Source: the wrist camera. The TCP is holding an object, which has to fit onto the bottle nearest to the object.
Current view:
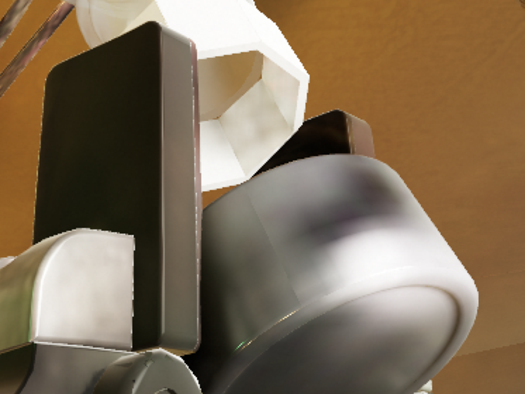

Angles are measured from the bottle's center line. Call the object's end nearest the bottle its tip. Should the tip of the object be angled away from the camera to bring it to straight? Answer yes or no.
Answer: yes
